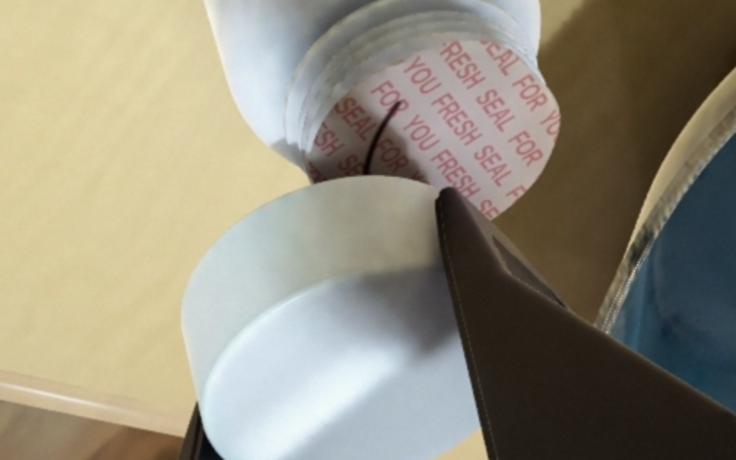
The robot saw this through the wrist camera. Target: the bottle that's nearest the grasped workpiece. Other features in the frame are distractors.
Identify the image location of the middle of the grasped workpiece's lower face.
(337, 293)

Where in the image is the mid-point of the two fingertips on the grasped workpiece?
(355, 316)

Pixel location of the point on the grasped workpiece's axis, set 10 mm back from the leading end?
(355, 347)

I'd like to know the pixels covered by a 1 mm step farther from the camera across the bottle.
5.1

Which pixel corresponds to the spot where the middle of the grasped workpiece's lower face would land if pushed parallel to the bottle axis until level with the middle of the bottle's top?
(323, 253)

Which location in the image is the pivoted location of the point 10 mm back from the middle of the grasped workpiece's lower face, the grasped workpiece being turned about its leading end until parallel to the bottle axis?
(354, 347)

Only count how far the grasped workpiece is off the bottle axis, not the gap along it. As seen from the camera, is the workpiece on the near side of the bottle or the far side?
far

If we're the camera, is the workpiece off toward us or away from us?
away from us

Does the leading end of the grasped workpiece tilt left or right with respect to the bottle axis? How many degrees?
0°

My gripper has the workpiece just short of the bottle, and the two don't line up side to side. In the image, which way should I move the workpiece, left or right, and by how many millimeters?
Right, 21 mm

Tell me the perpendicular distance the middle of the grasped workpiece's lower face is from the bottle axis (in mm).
23
